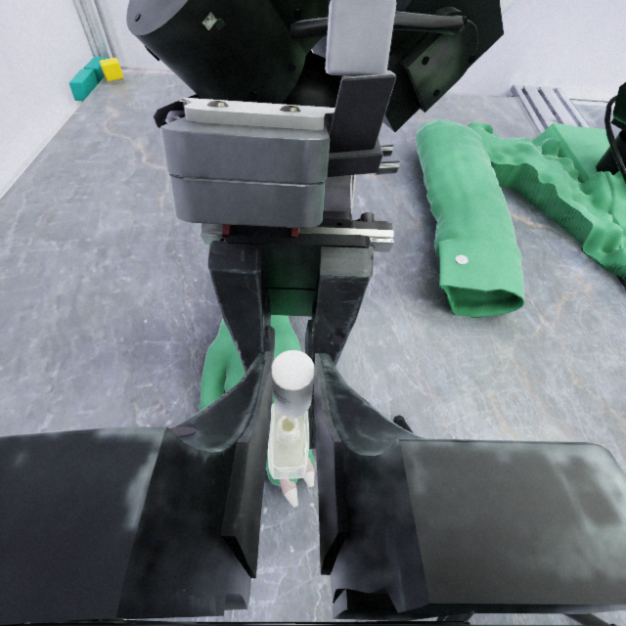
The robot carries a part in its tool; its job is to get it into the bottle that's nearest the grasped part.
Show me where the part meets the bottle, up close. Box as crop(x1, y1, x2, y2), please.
crop(220, 370, 320, 470)
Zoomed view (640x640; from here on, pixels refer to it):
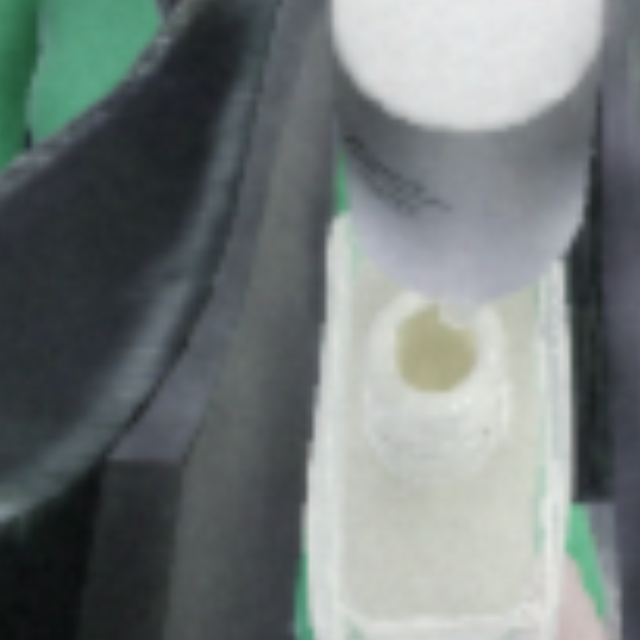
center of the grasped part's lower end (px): (466, 309)
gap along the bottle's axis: 7.9 mm
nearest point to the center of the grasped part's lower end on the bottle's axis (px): (435, 310)
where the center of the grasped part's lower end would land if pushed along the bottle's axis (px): (466, 346)
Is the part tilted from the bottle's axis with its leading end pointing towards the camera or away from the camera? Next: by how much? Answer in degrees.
away, 4 degrees
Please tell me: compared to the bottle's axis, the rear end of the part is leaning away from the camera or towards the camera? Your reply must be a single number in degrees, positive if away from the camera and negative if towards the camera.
-4
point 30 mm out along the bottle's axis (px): (433, 191)
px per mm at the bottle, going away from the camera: 12.6
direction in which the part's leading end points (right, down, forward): [-0.05, 0.53, 0.85]
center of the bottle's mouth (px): (435, 347)
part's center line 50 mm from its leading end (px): (466, 52)
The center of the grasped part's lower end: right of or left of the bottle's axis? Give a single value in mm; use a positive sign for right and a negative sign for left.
2.3
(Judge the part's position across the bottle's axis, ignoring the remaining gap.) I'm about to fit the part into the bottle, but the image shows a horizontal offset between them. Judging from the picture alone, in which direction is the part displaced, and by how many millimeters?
Right, 2.3 mm.
